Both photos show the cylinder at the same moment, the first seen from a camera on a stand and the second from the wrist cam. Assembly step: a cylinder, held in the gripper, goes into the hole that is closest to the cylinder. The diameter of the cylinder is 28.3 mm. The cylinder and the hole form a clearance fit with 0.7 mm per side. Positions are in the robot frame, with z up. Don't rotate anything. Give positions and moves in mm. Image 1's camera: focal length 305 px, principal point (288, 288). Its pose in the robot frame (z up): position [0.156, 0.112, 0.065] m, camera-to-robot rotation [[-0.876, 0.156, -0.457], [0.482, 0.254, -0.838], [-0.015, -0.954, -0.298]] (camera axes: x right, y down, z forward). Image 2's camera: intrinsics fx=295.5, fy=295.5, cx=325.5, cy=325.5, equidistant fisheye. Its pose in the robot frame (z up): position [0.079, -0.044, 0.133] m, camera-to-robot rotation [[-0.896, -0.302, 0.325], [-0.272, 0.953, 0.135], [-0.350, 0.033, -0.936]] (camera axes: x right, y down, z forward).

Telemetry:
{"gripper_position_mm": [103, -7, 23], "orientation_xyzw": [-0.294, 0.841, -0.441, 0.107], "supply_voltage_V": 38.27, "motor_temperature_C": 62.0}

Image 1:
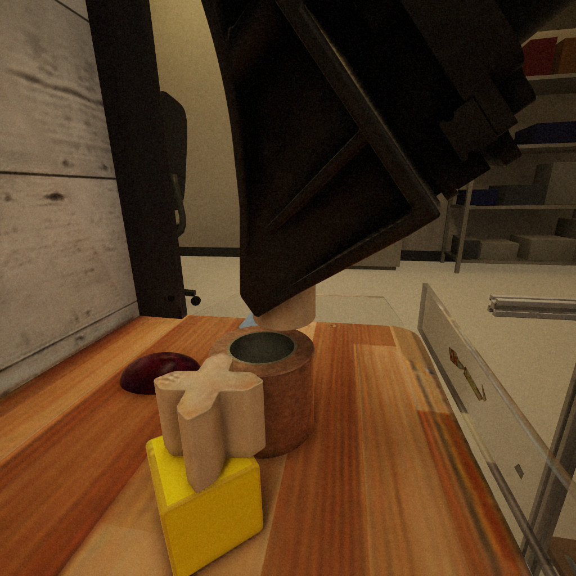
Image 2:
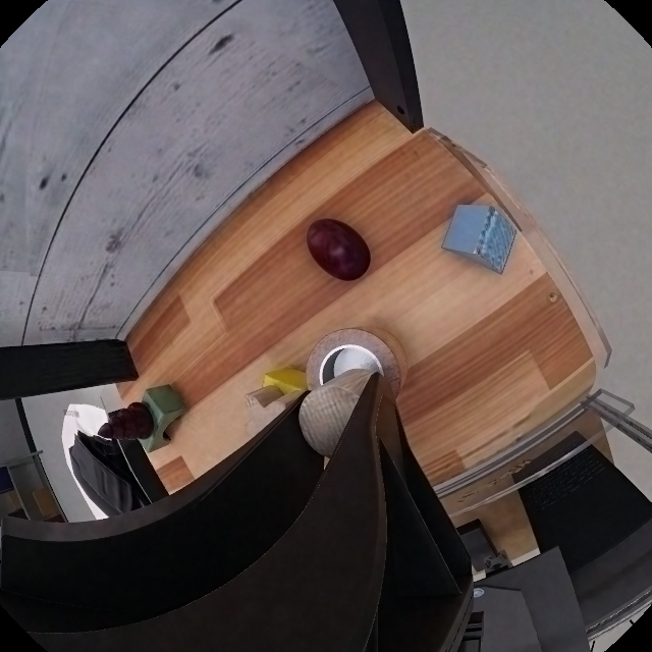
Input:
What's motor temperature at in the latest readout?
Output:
62.0 C
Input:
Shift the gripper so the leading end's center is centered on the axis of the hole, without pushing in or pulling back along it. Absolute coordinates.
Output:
[113, -10, 23]
